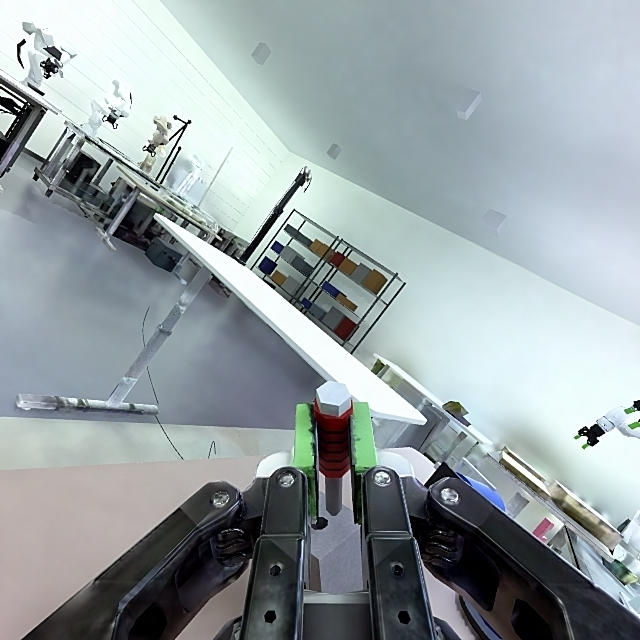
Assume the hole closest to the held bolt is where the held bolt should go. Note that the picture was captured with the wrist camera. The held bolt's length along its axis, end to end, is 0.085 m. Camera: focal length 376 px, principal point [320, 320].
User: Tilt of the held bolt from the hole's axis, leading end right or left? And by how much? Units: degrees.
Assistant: 2° left
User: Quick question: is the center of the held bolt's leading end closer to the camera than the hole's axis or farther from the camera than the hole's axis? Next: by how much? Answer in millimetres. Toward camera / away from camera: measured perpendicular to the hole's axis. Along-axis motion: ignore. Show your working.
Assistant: Leading end at [333, 511], hole at [318, 523]
Gap along the axis ≈ 7.7 mm
Pushed straight in, it lands at [334, 524]
Its miss has a component of 3.1 px closer to the camera
Scale that way ≈ 1.37 px/mm
Offset = 3.1 / 1.37 = 2.3 mm
Final answer: 2.3 mm closer
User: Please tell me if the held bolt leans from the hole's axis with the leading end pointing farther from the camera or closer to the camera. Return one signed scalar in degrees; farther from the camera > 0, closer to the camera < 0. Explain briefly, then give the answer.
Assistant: If it were straight, the held bolt would be seen about 53° from end-on
It's seen about 28° from end-on
Its back end leans 53 - 28 = 25° closer to the camera, so its leading end points farther from the camera
Final answer: 25
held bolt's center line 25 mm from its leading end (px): [333, 483]
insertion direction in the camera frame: [0.07, 0.98, 0.17]
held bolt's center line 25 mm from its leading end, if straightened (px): [330, 466]
